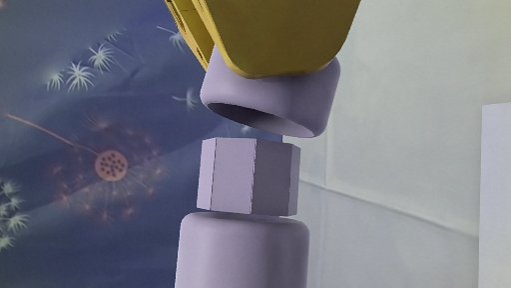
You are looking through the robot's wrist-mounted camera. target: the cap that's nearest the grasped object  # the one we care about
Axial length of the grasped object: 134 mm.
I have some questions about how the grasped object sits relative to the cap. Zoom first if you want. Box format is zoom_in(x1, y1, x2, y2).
zoom_in(150, 28, 410, 288)
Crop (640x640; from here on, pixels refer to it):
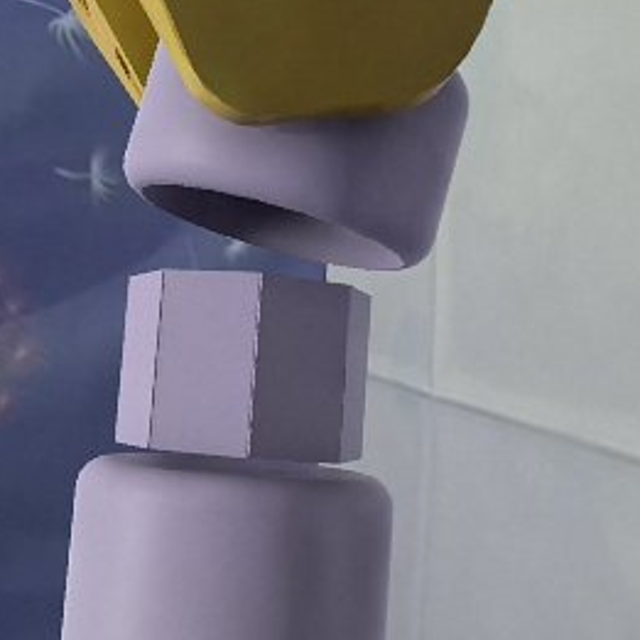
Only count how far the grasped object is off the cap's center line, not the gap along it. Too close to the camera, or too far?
Too far.
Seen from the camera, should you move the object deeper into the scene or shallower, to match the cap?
Shallower
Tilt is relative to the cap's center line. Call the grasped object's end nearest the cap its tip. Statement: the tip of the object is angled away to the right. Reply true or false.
false
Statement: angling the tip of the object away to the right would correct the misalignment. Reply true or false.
true
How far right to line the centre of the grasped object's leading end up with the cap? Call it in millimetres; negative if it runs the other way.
0.3
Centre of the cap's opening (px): (271, 229)
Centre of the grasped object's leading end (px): (251, 286)
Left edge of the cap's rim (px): (140, 191)
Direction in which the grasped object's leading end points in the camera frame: [0.08, -0.99, 0.11]
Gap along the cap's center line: 3.9 mm
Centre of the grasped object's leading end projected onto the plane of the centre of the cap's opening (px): (266, 233)
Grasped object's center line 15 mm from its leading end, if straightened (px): (192, 498)
